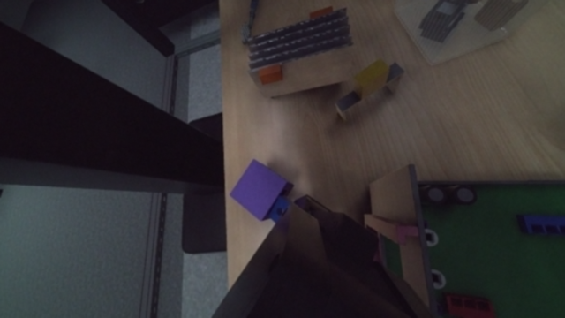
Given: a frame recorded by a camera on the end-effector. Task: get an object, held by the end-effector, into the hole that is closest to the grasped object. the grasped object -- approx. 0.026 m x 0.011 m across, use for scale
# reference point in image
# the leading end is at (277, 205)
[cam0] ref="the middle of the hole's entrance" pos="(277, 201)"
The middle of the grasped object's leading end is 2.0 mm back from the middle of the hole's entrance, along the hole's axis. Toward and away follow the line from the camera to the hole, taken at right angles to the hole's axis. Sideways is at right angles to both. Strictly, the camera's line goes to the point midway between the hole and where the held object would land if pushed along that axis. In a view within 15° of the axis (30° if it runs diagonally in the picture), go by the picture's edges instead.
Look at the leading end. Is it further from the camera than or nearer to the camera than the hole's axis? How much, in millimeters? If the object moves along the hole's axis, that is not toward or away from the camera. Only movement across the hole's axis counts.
Can't tell exactly from this view: somewhere between 15.0 mm nearer and 4.0 mm further. I'd look again from closer, or from another side.
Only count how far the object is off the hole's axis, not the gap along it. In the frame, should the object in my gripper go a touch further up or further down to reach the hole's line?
up
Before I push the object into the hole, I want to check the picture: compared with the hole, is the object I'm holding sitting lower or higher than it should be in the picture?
lower
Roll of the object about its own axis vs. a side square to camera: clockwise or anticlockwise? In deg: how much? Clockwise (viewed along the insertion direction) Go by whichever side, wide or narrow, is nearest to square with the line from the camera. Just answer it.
anticlockwise, 26 degrees
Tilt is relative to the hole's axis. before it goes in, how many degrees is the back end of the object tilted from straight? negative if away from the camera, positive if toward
+14°
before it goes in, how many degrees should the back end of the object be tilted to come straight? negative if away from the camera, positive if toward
-14°
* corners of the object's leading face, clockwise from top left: (279, 195), (285, 195), (274, 215), (268, 216)
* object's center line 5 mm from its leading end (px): (280, 208)
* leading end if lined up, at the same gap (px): (279, 203)
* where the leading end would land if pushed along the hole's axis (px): (275, 204)
